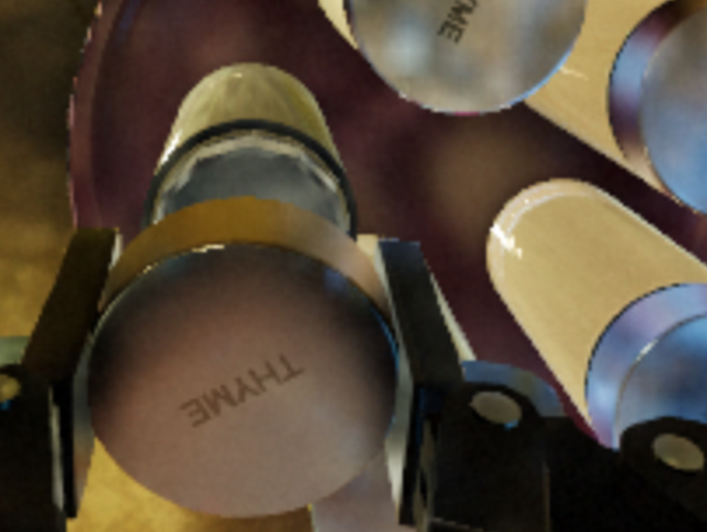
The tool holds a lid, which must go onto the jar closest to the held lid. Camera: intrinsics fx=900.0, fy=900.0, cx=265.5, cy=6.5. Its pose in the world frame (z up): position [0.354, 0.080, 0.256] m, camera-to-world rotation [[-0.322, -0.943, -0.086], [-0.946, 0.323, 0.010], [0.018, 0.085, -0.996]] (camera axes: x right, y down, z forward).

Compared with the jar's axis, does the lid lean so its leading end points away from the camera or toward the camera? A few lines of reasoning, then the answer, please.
If it were straight, the lid would be seen about 25° from end-on
It's seen about 34° from end-on
Its tail end leans 34 - 25 = 9° away from the camera, so its leading end points toward the camera
Answer: toward
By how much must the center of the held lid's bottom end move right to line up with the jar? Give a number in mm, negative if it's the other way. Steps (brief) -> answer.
Leading end at [244, 330], jar at [250, 245]
Gap along the axis ≈ 35.8 mm
Pushed straight on, it lands at [245, 245]
Its miss has a component of 5.2 px left
Scale that way ≈ 5.35 px/mm
Offset = 5.2 / 5.35 = 1.0 mm
Answer: 1.0
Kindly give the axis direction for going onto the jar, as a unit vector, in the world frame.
[0.00, 0.00, -1.00]
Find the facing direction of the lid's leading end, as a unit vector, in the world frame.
[0.15, -0.07, -0.99]
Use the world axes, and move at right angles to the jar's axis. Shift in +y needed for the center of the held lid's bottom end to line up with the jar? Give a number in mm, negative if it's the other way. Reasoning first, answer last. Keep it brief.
Move right ≈ 1.0 mm, along [-0.33, -0.94, 0.00]
Move away from the camera ≈ 0.1 mm, along [-0.94, 0.33, 0.00]
y: 1.0 × -0.94 + 0.1 × 0.33 = -0.9 mm
Answer: -0.9
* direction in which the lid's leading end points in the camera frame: [0.01, -0.24, 0.97]
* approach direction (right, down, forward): [-0.02, -0.08, 1.00]
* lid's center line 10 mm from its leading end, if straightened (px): [243, 362]
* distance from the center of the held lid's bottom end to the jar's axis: 1.0 mm
